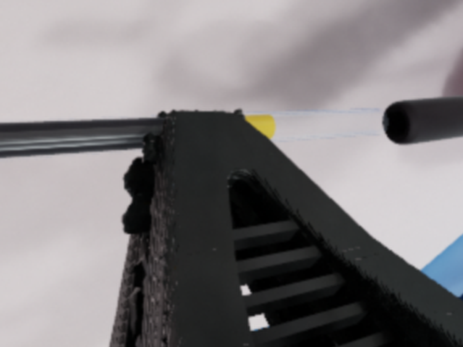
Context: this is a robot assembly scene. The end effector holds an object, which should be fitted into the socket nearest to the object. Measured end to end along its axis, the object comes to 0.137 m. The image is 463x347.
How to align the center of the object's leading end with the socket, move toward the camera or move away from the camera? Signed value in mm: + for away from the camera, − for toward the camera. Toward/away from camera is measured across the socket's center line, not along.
-2.9

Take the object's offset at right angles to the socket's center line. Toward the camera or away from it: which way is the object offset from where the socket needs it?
Away

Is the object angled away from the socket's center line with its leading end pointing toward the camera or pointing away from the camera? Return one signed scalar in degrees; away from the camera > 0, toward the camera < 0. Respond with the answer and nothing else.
0

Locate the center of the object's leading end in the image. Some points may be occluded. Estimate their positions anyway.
[379, 121]

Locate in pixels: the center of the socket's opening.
[396, 123]

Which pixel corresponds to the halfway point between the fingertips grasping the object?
[191, 121]

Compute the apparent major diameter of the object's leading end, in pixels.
27

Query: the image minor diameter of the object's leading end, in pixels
18

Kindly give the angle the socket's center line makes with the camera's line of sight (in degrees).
42

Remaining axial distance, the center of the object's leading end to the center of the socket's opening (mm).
2.4 mm

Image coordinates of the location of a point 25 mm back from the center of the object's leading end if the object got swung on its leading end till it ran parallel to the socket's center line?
[292, 126]

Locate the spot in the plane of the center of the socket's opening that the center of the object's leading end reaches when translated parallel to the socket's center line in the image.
[386, 120]
